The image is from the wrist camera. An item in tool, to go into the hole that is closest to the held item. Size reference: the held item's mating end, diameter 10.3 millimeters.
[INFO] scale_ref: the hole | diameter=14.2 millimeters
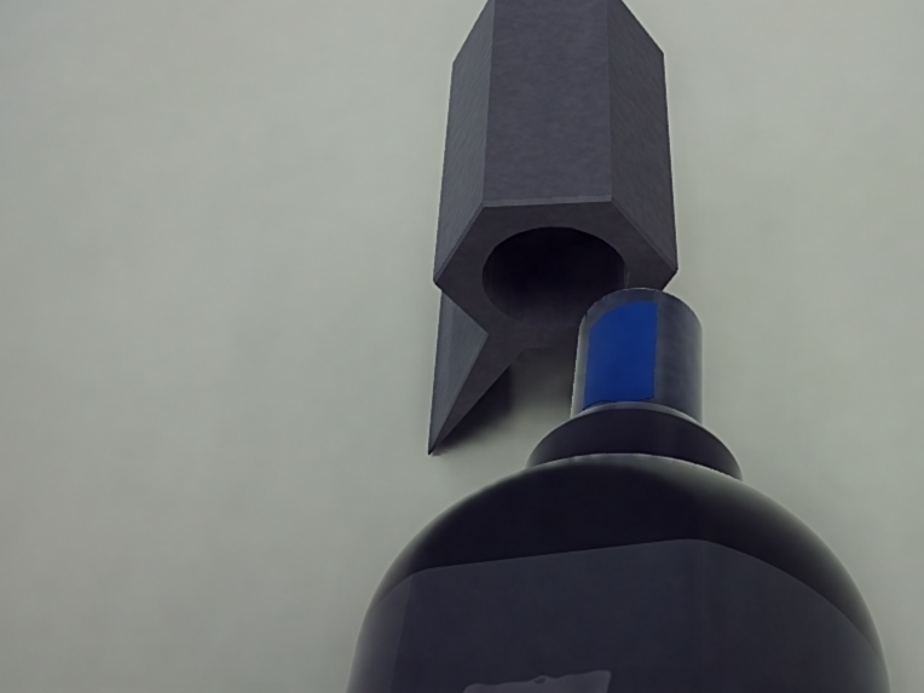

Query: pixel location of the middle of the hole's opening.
(555, 279)
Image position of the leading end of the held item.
(641, 332)
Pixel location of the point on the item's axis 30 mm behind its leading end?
(625, 634)
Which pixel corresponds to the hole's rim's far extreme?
(557, 327)
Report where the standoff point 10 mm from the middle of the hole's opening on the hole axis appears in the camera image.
(554, 359)
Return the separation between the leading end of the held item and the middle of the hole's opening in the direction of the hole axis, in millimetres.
16.7 mm
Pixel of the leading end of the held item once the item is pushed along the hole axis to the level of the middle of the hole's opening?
(635, 193)
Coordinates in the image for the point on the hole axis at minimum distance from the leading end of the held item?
(553, 417)
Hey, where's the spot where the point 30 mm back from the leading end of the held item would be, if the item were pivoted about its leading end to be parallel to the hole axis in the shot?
(655, 663)
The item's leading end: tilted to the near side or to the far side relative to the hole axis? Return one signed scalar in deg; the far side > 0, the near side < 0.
6.5
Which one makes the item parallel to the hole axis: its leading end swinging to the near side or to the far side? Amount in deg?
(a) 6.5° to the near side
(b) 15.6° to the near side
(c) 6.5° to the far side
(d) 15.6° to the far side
a
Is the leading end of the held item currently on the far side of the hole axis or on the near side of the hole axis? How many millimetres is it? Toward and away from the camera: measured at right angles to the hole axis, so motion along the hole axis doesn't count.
near side, 11.4 mm
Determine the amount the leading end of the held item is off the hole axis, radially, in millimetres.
13.7 mm
